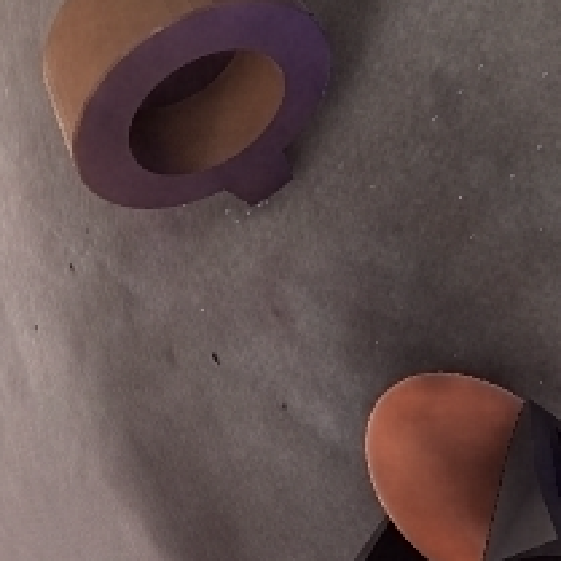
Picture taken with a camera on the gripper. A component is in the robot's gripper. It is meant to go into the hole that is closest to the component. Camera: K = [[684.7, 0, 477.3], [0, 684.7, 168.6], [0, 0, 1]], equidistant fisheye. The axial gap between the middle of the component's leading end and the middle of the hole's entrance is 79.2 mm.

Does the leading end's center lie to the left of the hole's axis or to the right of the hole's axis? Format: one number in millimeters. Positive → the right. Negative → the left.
0.8

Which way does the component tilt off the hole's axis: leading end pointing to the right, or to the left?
left

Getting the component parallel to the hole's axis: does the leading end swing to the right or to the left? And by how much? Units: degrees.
right, 10.2 deg

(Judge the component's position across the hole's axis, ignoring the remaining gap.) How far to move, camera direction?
19.8 mm toward the camera.

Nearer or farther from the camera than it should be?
farther

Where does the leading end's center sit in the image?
(386, 392)

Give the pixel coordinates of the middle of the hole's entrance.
(208, 116)

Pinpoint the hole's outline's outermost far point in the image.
(232, 157)

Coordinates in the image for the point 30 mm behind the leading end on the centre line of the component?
(478, 480)

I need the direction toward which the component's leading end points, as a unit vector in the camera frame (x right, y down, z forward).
[-0.72, -0.62, 0.30]

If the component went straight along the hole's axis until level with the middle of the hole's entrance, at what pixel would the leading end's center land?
(232, 151)
